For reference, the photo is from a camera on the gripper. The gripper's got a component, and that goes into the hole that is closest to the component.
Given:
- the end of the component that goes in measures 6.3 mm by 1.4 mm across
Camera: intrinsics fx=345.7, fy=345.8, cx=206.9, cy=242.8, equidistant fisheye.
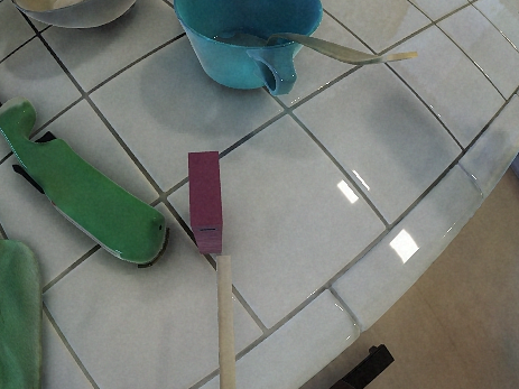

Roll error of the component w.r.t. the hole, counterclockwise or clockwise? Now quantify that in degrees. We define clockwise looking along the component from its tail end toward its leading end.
Hard to tell from this view: somewhere between 10° clockwise and 27° counterclockwise. I'd look again from closer, or from another side.
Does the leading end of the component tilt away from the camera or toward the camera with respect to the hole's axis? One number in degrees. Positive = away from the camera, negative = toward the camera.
16
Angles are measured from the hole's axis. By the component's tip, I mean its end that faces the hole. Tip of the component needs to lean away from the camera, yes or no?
No
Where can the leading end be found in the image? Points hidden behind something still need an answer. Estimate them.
(223, 256)
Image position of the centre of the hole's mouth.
(207, 229)
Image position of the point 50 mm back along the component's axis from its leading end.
(227, 371)
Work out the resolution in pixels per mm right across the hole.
2.3
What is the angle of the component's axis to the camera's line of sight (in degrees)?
66°
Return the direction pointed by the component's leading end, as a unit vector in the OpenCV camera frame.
[-0.02, -0.90, 0.44]
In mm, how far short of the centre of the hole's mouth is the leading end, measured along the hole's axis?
12.2 mm
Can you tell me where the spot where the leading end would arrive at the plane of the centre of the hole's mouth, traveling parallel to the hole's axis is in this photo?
(221, 229)
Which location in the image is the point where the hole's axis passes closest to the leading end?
(208, 256)
